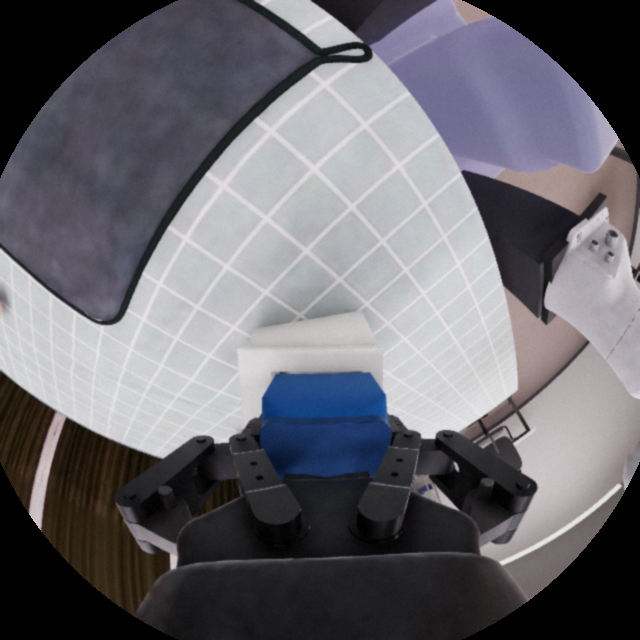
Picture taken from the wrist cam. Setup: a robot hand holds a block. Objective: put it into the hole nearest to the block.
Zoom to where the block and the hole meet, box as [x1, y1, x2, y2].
[220, 360, 390, 530]
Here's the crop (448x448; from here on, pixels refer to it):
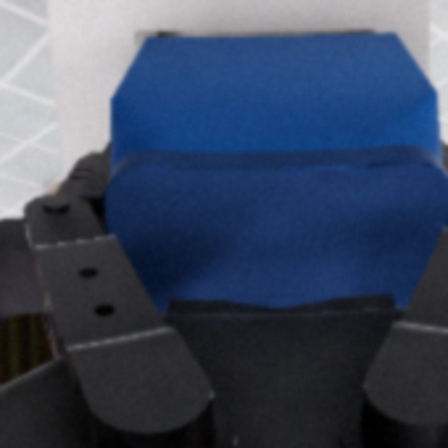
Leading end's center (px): (273, 149)
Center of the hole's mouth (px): (256, 145)
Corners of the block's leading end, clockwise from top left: (144, 36), (398, 31), (386, 239), (161, 244)
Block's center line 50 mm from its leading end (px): (278, 268)
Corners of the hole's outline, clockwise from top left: (133, 29), (376, 29), (372, 245), (149, 239)
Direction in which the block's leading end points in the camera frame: [0.00, -0.08, 1.00]
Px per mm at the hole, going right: 3.7
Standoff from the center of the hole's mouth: 9.6 mm
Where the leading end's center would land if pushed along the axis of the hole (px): (275, 135)
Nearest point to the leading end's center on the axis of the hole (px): (252, 159)
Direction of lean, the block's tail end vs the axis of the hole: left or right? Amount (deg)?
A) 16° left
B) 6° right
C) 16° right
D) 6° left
B
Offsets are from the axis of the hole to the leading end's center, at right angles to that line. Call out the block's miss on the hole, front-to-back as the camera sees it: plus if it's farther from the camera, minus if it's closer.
-4.1 mm
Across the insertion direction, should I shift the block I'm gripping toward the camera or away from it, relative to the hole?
I should shift it away from the camera.
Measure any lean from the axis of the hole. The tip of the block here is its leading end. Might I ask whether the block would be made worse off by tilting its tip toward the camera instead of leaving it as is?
Yes
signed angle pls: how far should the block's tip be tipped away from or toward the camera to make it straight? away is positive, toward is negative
+4°
